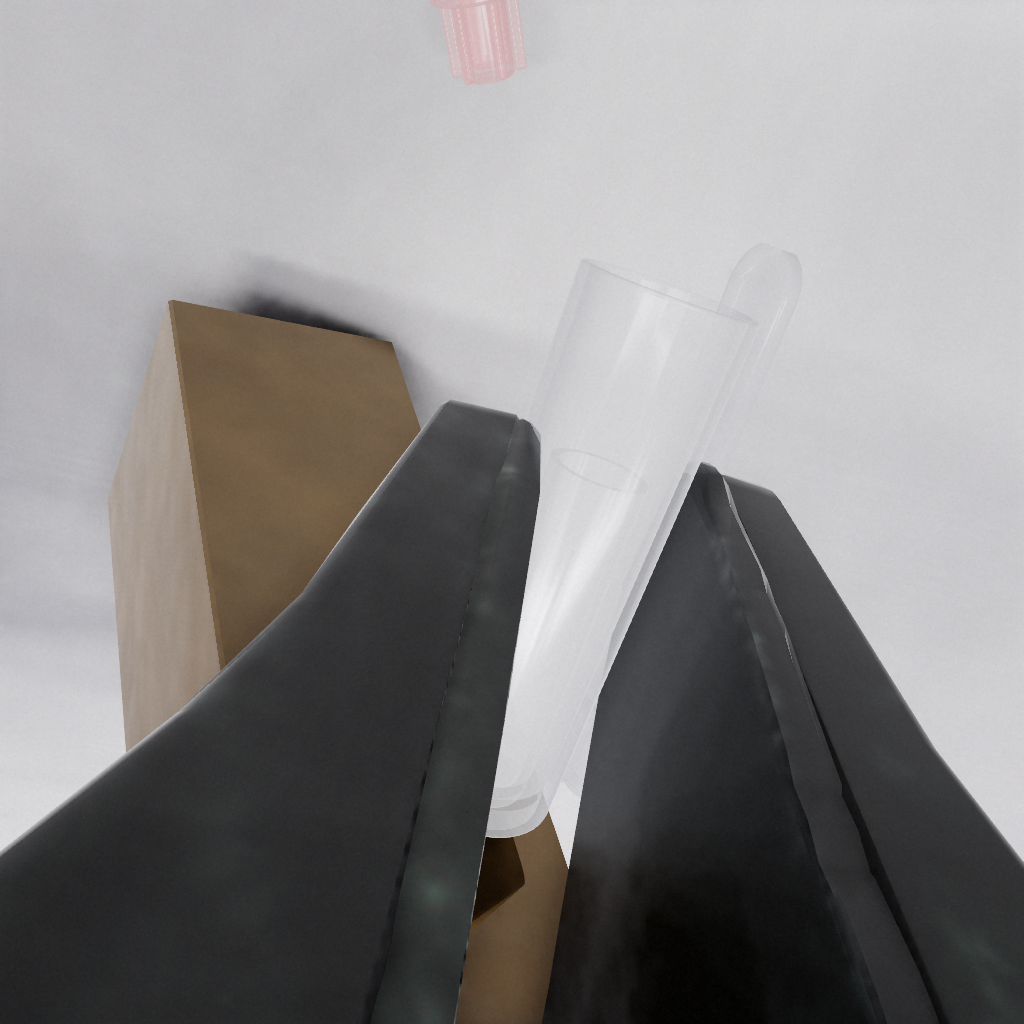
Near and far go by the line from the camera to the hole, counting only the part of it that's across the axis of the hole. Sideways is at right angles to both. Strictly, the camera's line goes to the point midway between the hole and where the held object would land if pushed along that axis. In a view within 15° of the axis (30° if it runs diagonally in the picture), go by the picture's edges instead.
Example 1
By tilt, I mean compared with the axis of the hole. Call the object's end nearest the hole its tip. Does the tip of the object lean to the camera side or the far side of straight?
It leans to the camera side, by 12°.

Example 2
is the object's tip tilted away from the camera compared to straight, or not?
no

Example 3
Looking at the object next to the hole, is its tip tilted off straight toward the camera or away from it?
Its tip is tilted off toward the camera.

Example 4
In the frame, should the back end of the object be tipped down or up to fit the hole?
down

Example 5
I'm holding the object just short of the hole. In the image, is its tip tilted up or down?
Down

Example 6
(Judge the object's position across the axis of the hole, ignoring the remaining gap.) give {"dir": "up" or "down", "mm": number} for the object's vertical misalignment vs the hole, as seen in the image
{"dir": "up", "mm": 1.6}

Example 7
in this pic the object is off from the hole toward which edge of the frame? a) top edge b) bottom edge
a
